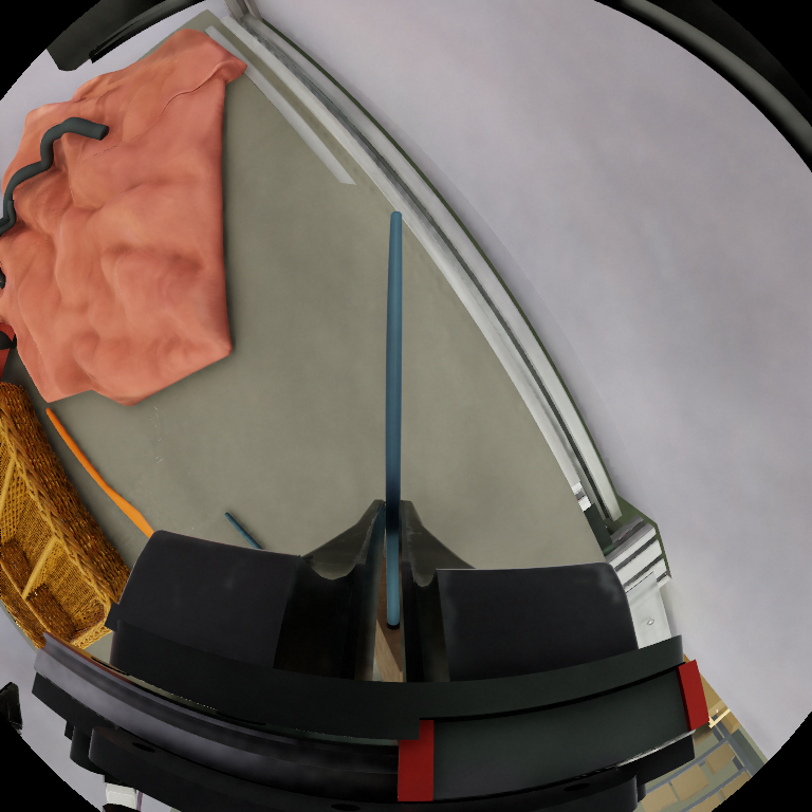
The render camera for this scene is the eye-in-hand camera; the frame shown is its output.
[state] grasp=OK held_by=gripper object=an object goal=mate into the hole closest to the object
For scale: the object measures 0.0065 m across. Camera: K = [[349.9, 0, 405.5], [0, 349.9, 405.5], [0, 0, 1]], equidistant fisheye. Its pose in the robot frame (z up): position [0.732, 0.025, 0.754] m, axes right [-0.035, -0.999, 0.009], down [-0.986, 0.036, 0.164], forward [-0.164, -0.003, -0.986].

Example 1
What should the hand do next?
Tilt the object's back end 11.3 degrees away from the camera, pivoting on its leading end. Then push it straight in.

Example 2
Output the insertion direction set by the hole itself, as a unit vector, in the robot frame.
[-1.00, 0.06, 0.00]

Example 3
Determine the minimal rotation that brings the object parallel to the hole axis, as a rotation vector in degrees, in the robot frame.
[1, 11, 0]

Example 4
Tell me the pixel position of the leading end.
(393, 621)

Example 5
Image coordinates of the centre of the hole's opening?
(393, 624)

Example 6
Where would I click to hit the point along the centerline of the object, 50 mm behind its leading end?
(393, 563)

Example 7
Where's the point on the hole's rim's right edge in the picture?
(401, 624)

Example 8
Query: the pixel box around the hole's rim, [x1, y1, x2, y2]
[386, 620, 401, 629]

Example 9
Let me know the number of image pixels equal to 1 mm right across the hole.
1.8

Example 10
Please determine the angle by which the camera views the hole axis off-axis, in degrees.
44.7 degrees

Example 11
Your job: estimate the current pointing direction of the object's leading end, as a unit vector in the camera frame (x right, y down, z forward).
[-0.02, 0.94, 0.35]

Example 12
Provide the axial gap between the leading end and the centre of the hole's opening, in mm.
3 mm
